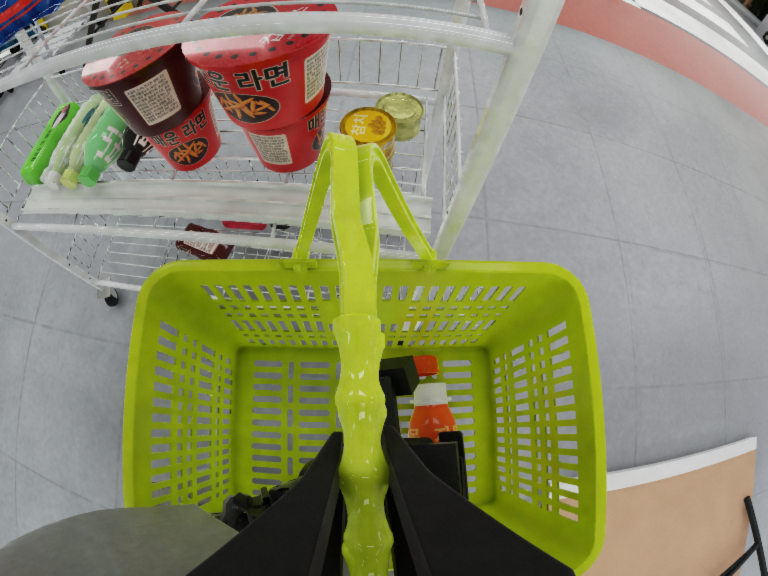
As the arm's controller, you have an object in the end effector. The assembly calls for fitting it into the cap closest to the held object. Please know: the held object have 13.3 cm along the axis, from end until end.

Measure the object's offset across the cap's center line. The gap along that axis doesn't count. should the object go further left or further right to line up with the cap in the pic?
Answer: further left
